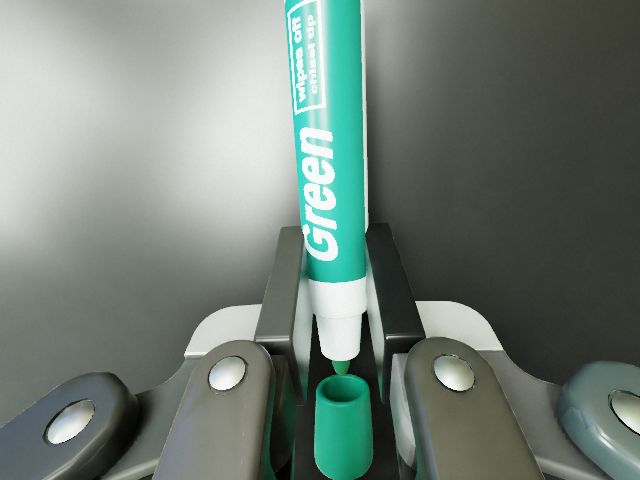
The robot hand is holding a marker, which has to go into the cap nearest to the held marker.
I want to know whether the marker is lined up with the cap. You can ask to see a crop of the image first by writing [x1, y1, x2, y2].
[240, 210, 470, 440]
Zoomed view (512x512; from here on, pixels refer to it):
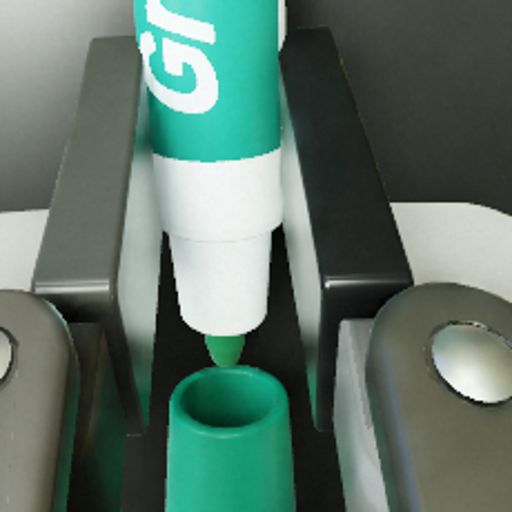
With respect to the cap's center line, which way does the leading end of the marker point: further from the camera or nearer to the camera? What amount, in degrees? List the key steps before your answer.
If it were straight, the marker would be seen about 59° from end-on
It's seen about 54° from end-on
Its rear end leans 59 - 54 = 5° nearer to the camera, so its leading end points further from the camera
So: further, 5 deg
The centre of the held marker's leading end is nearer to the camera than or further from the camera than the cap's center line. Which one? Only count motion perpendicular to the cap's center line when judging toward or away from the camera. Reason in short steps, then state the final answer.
Leading end at [225, 360], cap at [228, 396]
Gap along the axis ≈ 7.0 mm
Pushed straight in, it lands at [229, 410]
Its miss has a component of 14.1 px nearer to the camera
Scale that way ≈ 4.64 px/mm
Offset = 14.1 / 4.64 = 3.0 mm
So: nearer
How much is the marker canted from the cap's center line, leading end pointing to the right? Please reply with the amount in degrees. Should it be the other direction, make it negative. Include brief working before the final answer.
Leading end at [225, 360]
30 mm back along its center line: [215, 143]
If it were straight, that would be at [209, 137]
The difference has a component of 5.2 px to the right
At about 7.99 px/mm, that's 5.2 / 7.99 = 0.7 mm
Its rear end leans asin(0.7 / 30) = 1° that way, so its leading end points to the left
So: -1
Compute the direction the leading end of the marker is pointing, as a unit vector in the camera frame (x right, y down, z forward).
[0.06, 0.98, 0.19]
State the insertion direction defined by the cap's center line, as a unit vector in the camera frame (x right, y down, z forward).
[0.08, 0.99, 0.10]
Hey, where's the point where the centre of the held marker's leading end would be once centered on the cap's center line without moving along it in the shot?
[224, 348]
